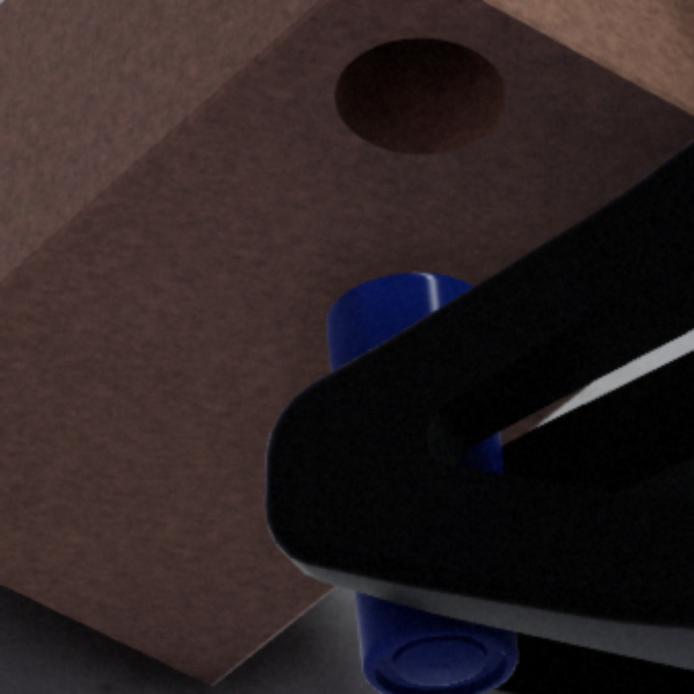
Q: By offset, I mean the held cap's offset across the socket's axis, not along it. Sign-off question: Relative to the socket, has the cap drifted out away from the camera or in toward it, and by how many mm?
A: Out away from the camera, 10.5 mm

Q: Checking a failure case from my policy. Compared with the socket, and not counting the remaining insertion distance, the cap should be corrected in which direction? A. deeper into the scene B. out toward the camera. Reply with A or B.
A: B

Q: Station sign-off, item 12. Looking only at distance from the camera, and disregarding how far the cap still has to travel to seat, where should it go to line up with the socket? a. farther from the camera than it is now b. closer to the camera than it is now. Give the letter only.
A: b

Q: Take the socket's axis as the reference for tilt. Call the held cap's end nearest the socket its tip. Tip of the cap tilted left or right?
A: Left

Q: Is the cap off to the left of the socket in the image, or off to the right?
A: It's off to the left.

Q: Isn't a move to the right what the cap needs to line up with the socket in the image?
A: Yes

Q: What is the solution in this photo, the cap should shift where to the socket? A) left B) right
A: B

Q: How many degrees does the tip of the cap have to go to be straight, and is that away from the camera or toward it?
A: 9°, away from the camera

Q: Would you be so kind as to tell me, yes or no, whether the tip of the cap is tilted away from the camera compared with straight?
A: No
